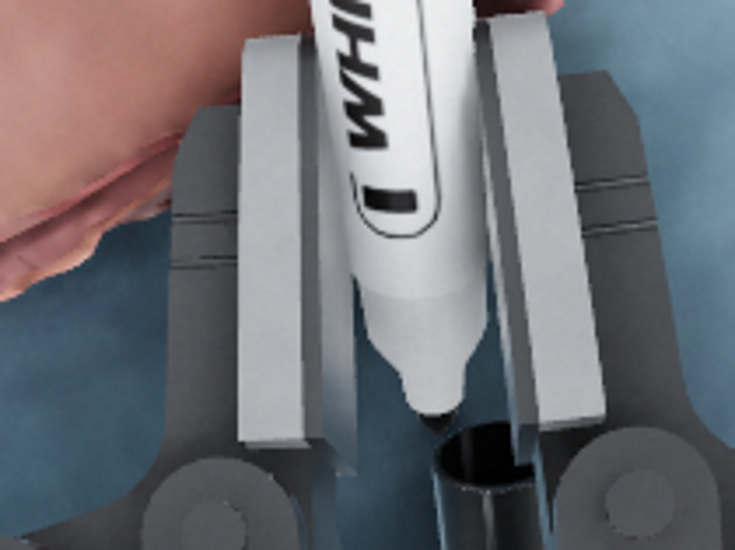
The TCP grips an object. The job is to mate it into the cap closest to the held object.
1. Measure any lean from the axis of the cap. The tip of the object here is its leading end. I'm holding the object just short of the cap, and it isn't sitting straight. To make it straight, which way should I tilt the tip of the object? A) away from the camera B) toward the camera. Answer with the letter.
B

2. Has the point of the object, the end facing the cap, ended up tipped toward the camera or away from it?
Away from it

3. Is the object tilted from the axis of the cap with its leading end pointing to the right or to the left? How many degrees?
Left, 1°

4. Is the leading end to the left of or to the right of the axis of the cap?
Left

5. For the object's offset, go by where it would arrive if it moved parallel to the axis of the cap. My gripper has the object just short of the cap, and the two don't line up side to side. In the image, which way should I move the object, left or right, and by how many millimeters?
Right, 6 mm

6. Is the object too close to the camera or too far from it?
Too far
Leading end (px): (438, 429)
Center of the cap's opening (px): (495, 453)
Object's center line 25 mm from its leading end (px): (420, 263)
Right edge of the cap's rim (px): (551, 446)
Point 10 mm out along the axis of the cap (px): (488, 380)
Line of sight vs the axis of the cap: 56°
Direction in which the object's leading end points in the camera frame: [0.11, 0.88, 0.46]
